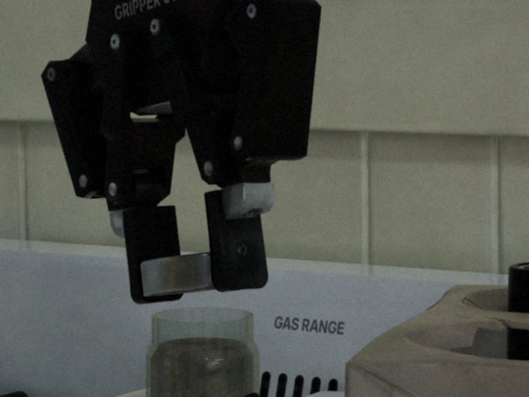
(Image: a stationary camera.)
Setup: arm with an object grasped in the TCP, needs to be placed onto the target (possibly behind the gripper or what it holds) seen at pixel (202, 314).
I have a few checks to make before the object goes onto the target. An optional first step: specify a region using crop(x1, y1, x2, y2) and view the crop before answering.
crop(90, 170, 300, 380)
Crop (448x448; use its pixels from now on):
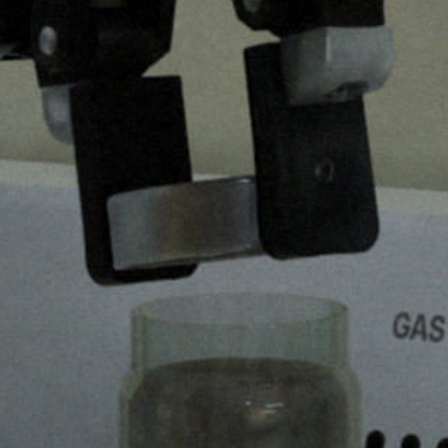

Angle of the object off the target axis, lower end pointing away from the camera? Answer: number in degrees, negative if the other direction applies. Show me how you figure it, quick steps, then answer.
If it were straight, the object would be seen about 82° from end-on
It's seen about 92° from end-on
Its back end leans 92 - 82 = 10° away from the camera, so its lower end points toward the camera
So: -10

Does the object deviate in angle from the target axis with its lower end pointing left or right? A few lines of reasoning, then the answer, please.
Lower end at (239, 255)
10 mm back along its center line: (232, 199)
If it were straight, that would be at (238, 199)
The difference has a component of 6.2 px left
At about 5.64 px/mm, that's 6.2 / 5.64 = 1.1 mm
Its back end leans asin(1.1 / 10) = 6° that way, so its lower end points right
So: right

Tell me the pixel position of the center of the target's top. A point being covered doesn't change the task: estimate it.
(239, 308)

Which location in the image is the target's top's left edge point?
(129, 309)

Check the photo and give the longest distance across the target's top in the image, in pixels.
220

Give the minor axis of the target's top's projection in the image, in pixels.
33

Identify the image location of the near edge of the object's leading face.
(236, 251)

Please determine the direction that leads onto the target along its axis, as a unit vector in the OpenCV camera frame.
[0.00, 1.00, 0.09]

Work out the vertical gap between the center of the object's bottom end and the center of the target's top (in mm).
9.4

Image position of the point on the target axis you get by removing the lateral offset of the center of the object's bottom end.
(239, 255)

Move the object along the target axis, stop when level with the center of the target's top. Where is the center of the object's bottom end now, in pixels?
(239, 308)
